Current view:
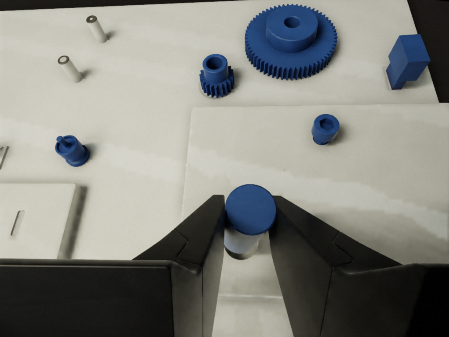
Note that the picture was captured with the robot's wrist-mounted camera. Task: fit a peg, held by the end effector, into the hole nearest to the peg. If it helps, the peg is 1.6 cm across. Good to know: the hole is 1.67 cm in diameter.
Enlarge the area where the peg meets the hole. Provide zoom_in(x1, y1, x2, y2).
zoom_in(180, 180, 290, 290)
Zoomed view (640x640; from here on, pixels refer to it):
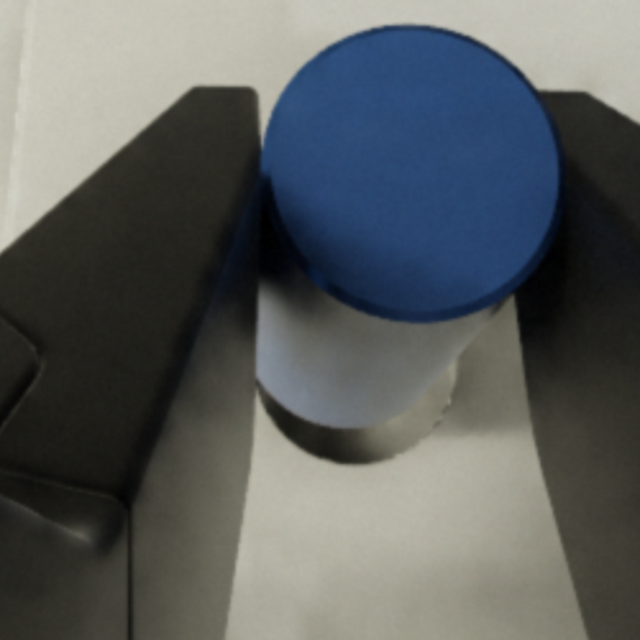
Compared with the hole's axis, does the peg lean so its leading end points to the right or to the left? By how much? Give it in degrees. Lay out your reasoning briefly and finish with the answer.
Leading end at [345, 322]
30 mm back along its center line: [381, 242]
If it were straight, that would be at [329, 211]
The difference has a component of 50.6 px to the right
At about 16.13 px/mm, that's 50.6 / 16.13 = 3.1 mm
Its back end leans asin(3.1 / 30) = 6° that way, so its leading end points to the left
Answer: left, 6 degrees
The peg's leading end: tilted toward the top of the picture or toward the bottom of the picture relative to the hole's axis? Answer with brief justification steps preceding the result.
Leading end at [345, 322]
30 mm back along its center line: [381, 242]
If it were straight, that would be at [329, 211]
The difference has a component of 30.8 px toward the bottom of the picture
At about 15.63 px/mm, that's 30.8 / 15.63 = 2.0 mm
Its back end leans asin(2.0 / 30) = 4° that way, so its leading end points toward the top of the picture
Answer: up
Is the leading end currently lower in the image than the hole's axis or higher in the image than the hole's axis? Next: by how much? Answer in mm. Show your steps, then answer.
Leading end at [345, 322], hole at [354, 360]
Gap along the axis ≈ 13.1 mm
Pushed straight in, it lands at [350, 358]
Its miss has a component of 1.6 px toward the top of the picture
Scale that way ≈ 11.96 px/mm
Offset = 1.6 / 11.96 = 0.1 mm
Answer: higher, 0.1 mm
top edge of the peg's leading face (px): [343, 220]
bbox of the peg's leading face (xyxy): [241, 220, 448, 429]
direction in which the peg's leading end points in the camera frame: [-0.03, 0.37, 0.93]
